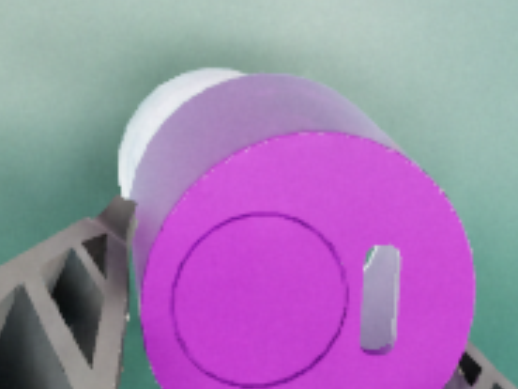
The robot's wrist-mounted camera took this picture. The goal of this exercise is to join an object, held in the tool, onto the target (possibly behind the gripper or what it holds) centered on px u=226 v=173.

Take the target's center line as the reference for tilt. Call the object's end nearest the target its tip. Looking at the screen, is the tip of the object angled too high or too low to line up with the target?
Too high
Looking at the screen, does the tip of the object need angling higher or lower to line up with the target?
Lower
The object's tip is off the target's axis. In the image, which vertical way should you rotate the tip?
Down
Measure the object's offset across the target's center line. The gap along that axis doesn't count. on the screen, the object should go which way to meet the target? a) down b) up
a
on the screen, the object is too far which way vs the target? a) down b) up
b
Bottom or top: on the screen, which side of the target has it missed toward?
top
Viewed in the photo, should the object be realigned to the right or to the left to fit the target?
Right
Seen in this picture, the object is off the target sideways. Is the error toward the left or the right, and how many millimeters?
Toward the left, 1.5 mm
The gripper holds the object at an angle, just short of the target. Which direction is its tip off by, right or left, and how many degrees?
Right, 8 degrees
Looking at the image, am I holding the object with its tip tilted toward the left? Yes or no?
No
